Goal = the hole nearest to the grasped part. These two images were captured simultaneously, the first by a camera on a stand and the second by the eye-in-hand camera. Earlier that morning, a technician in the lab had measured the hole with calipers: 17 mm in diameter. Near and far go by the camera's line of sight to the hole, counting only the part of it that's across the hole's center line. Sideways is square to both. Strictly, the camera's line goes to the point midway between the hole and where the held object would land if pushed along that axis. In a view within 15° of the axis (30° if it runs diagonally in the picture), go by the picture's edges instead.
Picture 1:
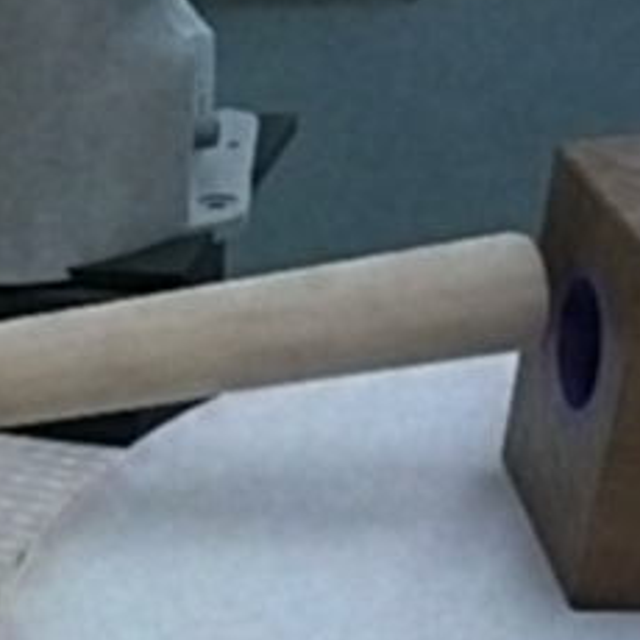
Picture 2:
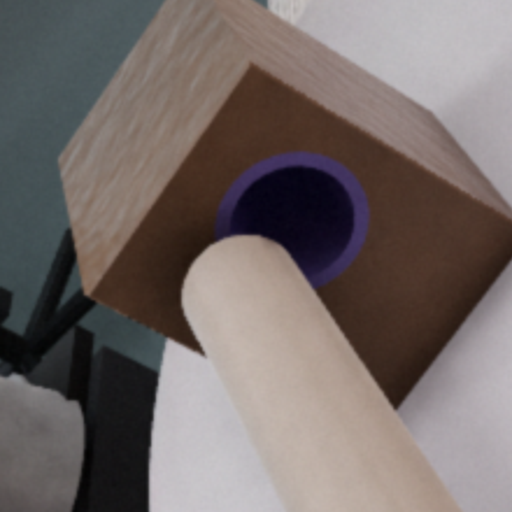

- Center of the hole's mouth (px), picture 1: (578, 344)
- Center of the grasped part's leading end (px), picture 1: (534, 289)
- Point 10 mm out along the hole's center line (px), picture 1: (485, 349)
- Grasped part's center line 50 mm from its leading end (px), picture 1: (129, 353)
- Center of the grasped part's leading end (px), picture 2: (235, 281)
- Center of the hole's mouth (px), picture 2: (292, 224)
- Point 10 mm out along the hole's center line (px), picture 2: (309, 258)
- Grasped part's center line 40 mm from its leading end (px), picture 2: (341, 461)
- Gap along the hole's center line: 3.0 mm
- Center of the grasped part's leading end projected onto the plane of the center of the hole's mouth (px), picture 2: (231, 270)
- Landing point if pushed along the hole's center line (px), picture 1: (561, 287)

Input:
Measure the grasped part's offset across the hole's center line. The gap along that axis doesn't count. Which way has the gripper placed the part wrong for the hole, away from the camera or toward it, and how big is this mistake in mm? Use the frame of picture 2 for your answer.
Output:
Away from the camera, 2.6 mm.

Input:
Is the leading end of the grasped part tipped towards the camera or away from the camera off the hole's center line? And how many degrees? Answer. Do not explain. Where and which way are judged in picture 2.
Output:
Towards, 4 degrees

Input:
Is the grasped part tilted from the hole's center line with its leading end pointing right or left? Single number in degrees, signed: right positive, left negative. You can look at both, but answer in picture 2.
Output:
-5

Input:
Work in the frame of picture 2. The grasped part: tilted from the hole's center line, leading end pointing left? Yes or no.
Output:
Yes

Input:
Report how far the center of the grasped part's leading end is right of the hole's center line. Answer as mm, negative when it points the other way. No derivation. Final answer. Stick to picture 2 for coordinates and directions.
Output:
-10.0

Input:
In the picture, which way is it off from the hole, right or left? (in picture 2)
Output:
left
